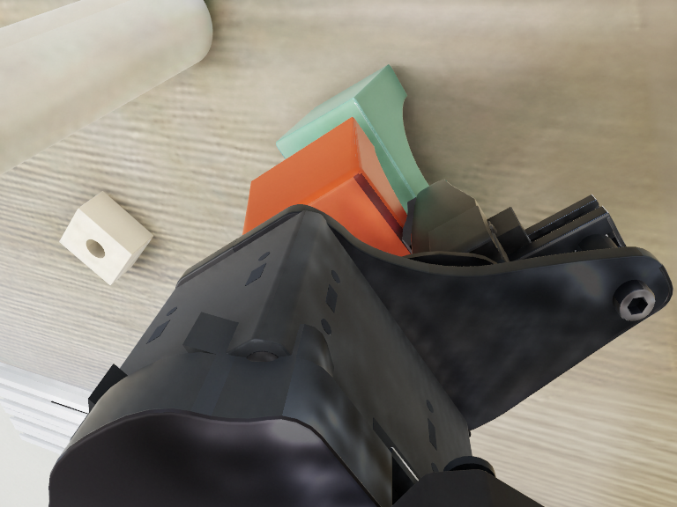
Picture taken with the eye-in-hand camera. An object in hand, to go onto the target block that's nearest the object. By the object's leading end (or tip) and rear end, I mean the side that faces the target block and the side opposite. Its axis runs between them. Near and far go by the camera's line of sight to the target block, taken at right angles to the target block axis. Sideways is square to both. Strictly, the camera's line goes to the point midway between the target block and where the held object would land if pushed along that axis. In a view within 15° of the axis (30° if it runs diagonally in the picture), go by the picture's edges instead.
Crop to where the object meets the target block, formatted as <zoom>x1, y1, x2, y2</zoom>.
<zoom>110, 40, 510, 440</zoom>
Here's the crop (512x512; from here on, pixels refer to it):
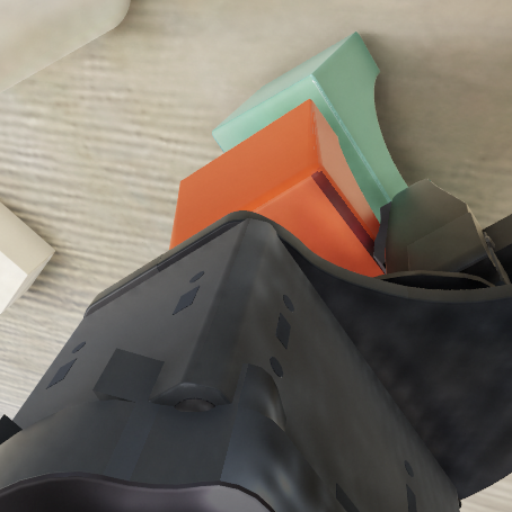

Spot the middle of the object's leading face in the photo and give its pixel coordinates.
(325, 245)

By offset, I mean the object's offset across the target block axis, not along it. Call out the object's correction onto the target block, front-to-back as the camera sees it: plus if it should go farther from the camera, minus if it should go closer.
+2.3 mm

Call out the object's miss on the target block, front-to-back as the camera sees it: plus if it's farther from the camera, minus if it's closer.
-2.3 mm

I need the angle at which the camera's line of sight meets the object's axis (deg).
33 degrees

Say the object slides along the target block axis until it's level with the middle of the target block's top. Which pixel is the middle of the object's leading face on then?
(344, 217)

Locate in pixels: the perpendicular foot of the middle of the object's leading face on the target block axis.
(311, 245)

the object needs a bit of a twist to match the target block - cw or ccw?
ccw

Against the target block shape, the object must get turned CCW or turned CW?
CCW

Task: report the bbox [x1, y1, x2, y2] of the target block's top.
[207, 72, 454, 334]

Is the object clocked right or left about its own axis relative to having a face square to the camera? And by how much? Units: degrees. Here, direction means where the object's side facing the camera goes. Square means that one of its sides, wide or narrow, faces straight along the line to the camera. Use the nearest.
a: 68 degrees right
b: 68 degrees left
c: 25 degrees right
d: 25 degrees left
d

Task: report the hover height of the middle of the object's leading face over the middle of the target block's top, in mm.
12.1 mm

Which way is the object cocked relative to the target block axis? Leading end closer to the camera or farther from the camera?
farther

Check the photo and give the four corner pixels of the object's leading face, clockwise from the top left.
(179, 181), (309, 96), (454, 302), (338, 363)

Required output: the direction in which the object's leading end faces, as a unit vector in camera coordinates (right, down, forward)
[-0.04, -0.57, 0.82]

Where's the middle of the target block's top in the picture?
(330, 217)

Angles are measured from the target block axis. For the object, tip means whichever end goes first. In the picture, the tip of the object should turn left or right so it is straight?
right

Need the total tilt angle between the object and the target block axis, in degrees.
25 degrees
